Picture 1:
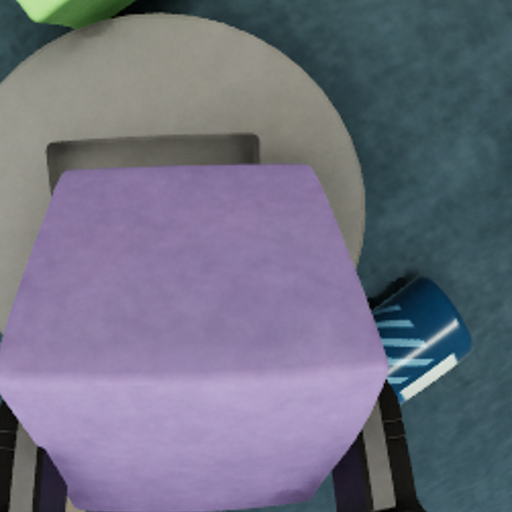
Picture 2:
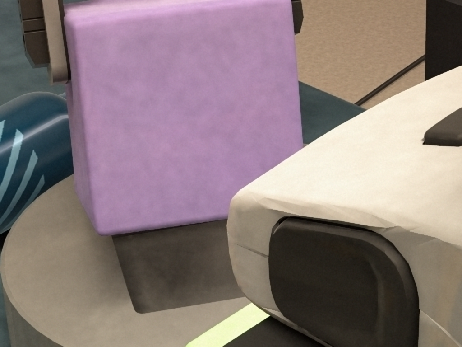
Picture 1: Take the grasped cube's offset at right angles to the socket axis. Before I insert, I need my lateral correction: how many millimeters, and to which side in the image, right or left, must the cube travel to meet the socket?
10.7 mm, left
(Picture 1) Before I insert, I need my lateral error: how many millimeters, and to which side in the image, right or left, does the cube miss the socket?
10.7 mm, right
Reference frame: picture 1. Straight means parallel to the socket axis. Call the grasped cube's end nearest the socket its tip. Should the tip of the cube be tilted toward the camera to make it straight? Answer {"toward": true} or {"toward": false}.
{"toward": false}
